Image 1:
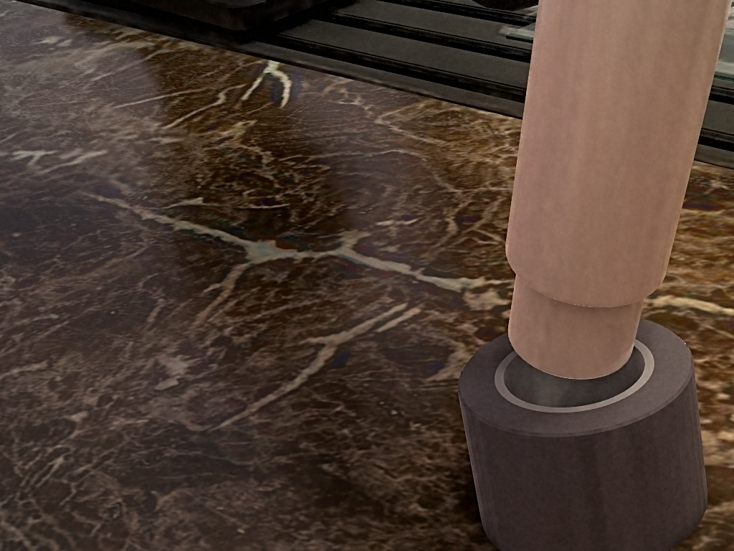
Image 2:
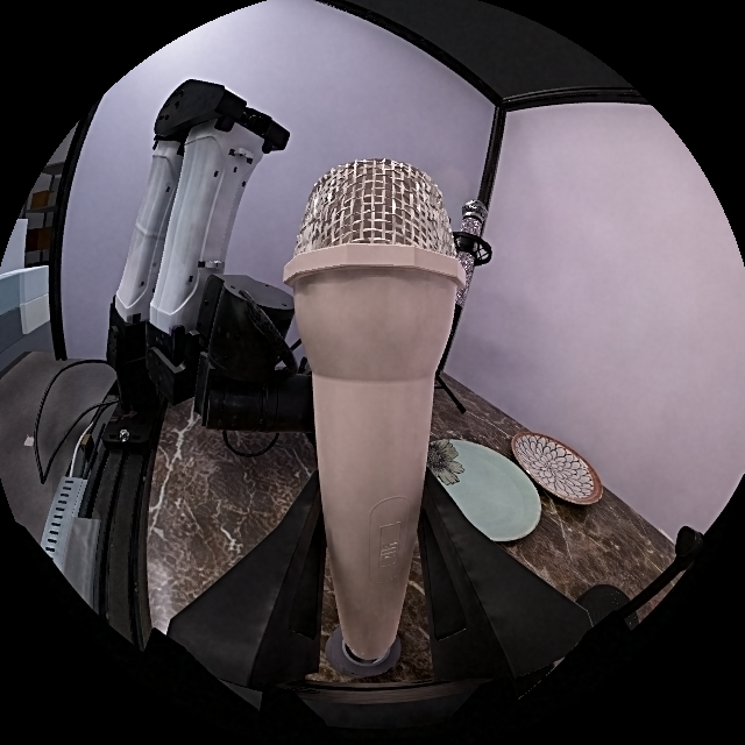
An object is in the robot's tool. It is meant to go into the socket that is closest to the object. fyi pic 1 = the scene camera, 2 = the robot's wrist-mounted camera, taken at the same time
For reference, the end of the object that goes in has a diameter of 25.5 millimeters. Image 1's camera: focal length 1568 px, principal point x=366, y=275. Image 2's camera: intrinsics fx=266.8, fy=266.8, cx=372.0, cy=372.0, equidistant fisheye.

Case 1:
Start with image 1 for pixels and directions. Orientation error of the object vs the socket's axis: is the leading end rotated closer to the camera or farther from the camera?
farther

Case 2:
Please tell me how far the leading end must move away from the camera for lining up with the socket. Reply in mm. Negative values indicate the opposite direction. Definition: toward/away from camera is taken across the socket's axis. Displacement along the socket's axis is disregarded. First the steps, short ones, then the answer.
Image 1: leading end at x=569, y=342, socket at x=573, y=369
Image 2: leading end at x=368, y=644, socket at x=366, y=645
Let g be the gap along the axis, d the offset away from image 1's camera, and s the offset to the right in image 1
s ≈ -0.1 mm
In image 1 it looks 5.6 mm out along the axis: 0.86 g + 0.5 d = 5.6
In image 2 it looks 1.6 mm out along the axis: 0.27 g - 0.74 d - 0.62 s = 1.6
Solving: g = 6.4 mm, d = 0.2 mm
So: -0.2

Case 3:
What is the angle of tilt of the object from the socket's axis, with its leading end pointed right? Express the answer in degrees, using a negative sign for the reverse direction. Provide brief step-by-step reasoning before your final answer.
Leading end at x=569, y=342
50 mm back along its center line: x=609, y=128
If it were straight, that would be at x=536, y=112
The difference has a component of 69.7 px right
At about 5.43 px/mm, that's 69.7 / 5.43 = 12.8 mm
Its back end leans asin(12.8 / 50) = 15° that way, so its leading end points left
So: -15
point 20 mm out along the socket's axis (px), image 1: x=561, y=283
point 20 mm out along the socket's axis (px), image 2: x=374, y=641
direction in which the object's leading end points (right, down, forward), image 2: [-0.01, 0.99, 0.16]
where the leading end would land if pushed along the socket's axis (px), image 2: x=366, y=645
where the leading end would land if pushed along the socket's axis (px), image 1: x=573, y=369
